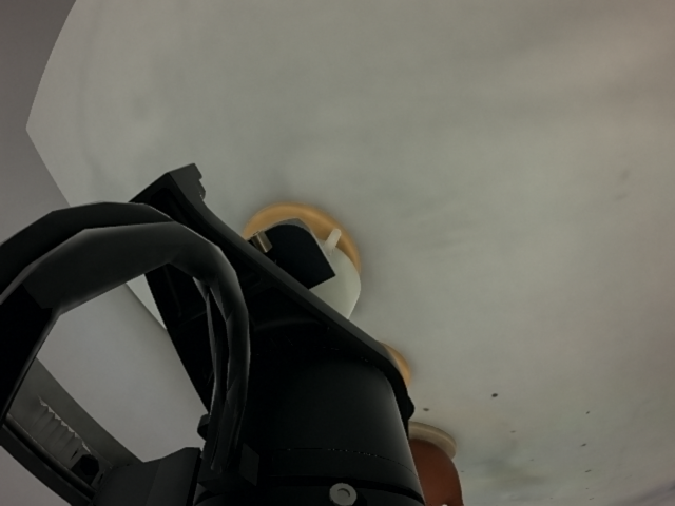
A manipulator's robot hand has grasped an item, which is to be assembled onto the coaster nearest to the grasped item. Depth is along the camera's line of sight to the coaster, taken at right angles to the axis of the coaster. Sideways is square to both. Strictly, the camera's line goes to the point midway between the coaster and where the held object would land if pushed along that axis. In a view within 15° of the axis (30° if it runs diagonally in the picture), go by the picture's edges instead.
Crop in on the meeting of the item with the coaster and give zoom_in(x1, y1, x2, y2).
zoom_in(180, 120, 430, 370)
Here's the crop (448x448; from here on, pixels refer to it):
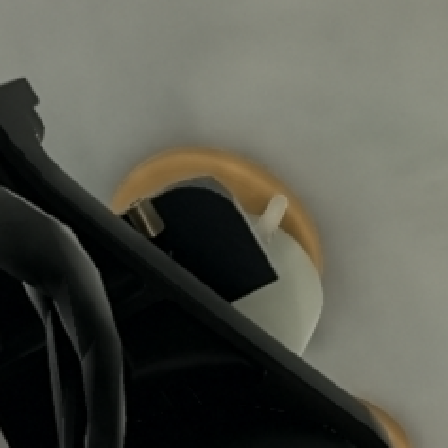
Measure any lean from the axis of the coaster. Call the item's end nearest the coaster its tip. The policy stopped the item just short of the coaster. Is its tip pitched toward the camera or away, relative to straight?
Its tip is pitched away from the camera.
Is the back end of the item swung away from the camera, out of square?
No
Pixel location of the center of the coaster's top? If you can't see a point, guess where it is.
(206, 260)
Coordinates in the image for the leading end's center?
(238, 283)
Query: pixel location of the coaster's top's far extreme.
(170, 324)
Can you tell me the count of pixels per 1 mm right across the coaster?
3.1
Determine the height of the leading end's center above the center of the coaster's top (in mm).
2.9 mm
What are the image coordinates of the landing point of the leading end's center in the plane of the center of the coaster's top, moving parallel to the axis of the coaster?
(241, 278)
